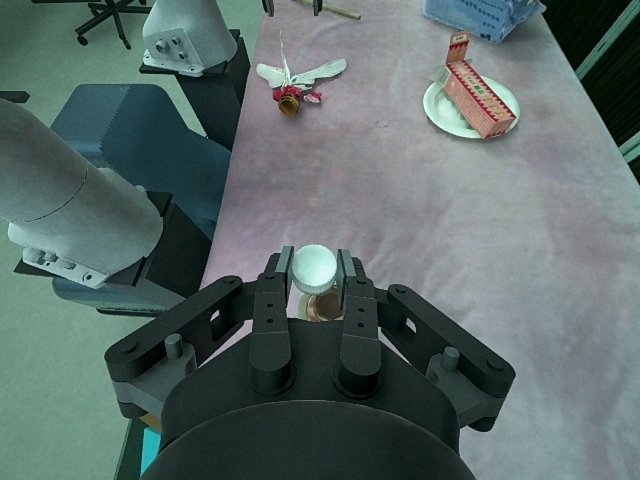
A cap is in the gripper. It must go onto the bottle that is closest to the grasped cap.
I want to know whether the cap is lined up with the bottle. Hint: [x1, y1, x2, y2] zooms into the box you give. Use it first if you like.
[250, 220, 390, 360]
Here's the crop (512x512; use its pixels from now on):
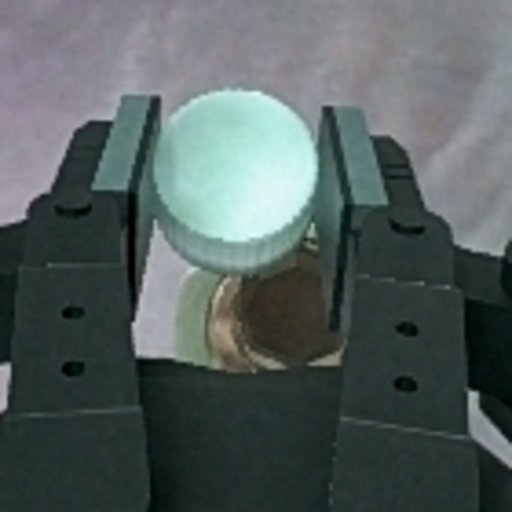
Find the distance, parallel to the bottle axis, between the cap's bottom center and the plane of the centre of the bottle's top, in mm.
Hard to tell from nearly end-on: probably 3 to 23 mm. A look from the side would settle it.
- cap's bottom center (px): (234, 199)
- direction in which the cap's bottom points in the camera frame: [-0.03, 0.49, 0.87]
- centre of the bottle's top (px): (294, 303)
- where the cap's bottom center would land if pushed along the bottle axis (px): (239, 225)
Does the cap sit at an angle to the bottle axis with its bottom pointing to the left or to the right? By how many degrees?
4.4° left
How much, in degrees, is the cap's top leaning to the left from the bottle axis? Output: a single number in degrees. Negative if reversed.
-4.4
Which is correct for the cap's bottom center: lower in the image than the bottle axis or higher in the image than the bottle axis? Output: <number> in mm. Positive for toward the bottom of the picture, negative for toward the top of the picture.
-15.2
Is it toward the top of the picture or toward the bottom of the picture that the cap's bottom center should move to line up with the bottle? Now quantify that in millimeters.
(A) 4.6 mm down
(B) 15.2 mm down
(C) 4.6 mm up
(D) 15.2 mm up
B
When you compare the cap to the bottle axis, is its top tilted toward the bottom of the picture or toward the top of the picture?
up
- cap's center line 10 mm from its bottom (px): (235, 176)
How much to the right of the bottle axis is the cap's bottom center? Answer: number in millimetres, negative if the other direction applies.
-10.2
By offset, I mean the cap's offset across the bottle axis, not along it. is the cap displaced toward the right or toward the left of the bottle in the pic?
toward the left
